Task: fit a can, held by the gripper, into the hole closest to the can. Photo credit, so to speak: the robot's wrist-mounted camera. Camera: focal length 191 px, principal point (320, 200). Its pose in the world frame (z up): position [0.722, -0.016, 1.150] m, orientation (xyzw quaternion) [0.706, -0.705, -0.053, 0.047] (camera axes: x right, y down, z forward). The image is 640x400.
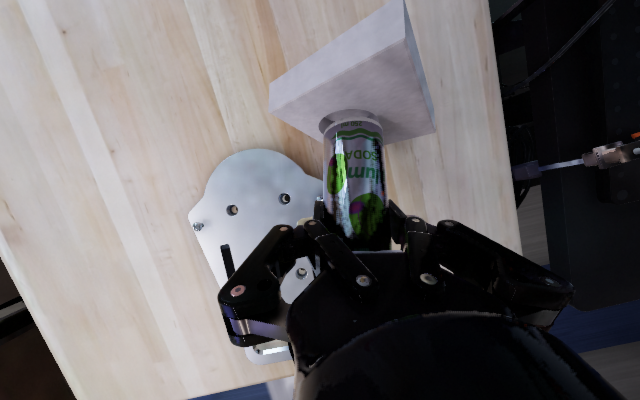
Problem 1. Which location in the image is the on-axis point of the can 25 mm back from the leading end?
(353, 156)
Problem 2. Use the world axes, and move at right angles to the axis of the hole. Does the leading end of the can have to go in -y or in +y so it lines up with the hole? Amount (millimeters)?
3.6 mm +y
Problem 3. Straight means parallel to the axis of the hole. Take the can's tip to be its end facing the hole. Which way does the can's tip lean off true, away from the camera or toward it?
Away
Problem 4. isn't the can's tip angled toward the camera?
no
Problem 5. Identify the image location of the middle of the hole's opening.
(348, 126)
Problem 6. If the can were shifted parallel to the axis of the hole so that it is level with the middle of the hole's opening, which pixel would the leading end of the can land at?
(352, 126)
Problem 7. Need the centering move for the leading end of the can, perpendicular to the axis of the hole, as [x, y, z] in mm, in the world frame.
[-0.2, 3.6, -0.7]
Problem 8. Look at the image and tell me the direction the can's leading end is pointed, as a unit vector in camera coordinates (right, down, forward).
[0.01, -0.97, 0.23]
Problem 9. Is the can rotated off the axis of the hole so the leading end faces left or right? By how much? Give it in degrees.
1° left
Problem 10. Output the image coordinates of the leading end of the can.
(352, 131)
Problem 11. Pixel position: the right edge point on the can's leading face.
(378, 129)
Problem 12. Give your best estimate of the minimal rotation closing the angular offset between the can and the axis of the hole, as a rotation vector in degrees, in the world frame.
[0, -6, 0]
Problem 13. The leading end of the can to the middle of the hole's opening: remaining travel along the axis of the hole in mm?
4.8 mm
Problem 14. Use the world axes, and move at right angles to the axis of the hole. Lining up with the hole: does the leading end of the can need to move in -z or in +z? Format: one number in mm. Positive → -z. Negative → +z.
0.7
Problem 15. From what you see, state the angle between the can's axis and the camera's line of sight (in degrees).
57
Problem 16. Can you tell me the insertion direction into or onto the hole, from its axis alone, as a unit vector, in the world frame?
[0.96, 0.00, -0.27]
